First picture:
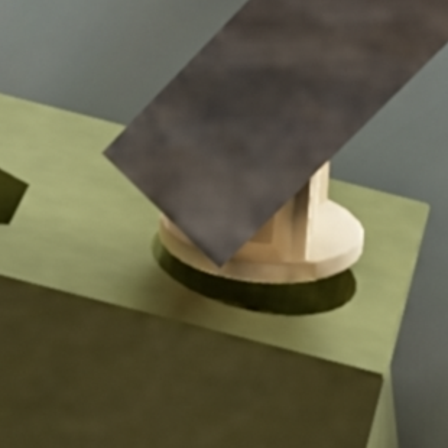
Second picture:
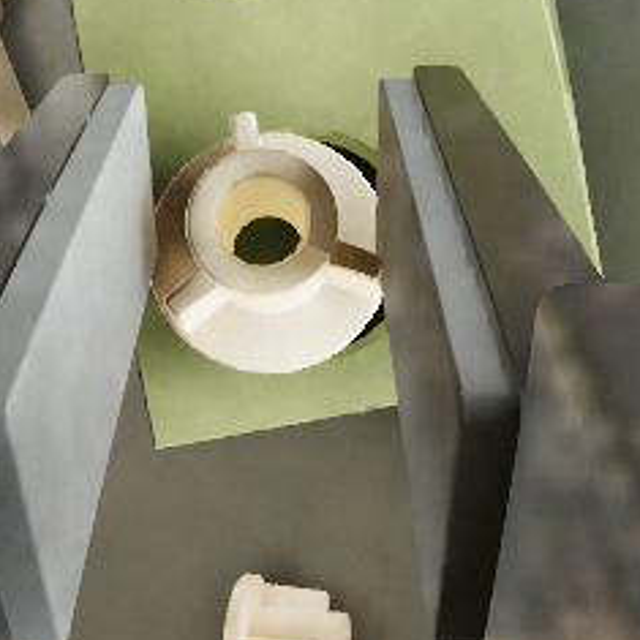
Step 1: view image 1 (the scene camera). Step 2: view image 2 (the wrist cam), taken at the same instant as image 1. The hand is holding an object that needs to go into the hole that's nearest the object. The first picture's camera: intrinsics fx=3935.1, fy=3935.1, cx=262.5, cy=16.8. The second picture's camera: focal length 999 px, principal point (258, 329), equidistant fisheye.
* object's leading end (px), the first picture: (260, 242)
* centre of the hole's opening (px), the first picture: (254, 265)
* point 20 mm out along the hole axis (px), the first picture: (290, 113)
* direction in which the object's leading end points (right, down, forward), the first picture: [-0.08, 0.94, 0.34]
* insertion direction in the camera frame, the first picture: [-0.21, 0.91, 0.36]
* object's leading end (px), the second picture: (269, 253)
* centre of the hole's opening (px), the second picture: (305, 245)
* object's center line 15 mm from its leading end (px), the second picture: (263, 227)
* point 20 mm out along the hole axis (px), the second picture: (308, 239)
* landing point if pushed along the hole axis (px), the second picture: (270, 254)
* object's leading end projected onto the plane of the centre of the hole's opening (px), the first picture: (251, 278)
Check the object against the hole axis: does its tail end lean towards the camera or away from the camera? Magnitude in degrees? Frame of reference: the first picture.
away, 1°
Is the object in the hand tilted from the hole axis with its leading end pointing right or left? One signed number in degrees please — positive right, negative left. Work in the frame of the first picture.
7
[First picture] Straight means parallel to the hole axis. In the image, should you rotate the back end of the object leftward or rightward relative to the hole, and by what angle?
Rightward, 7°
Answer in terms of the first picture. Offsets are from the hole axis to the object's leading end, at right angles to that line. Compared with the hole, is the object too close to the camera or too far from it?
Too close
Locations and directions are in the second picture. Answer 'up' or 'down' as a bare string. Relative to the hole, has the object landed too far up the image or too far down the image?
down
